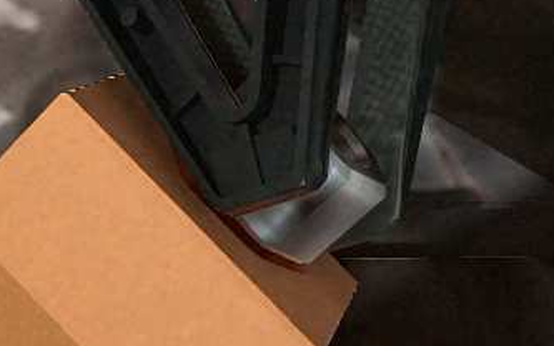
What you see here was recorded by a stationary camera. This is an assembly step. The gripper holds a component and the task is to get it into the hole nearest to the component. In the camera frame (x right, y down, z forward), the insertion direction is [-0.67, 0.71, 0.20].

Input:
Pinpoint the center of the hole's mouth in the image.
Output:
(237, 204)
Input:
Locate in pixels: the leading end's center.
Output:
(245, 201)
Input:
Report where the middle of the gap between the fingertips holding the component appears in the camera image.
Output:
(319, 205)
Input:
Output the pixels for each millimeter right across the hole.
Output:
7.5
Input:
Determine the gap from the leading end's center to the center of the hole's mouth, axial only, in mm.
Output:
1.2 mm
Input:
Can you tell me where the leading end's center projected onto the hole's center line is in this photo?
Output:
(243, 198)
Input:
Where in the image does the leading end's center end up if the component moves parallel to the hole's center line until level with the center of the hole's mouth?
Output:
(239, 207)
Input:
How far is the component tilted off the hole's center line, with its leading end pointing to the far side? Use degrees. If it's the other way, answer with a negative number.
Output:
1
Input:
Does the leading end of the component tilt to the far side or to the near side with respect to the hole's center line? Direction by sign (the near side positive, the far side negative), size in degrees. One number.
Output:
-1
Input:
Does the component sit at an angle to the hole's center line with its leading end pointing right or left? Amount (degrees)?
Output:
left, 3°
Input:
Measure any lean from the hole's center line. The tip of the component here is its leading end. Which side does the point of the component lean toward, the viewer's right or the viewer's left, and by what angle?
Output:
The viewer's left, 3°
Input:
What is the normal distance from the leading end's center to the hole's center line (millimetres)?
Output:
0.4 mm
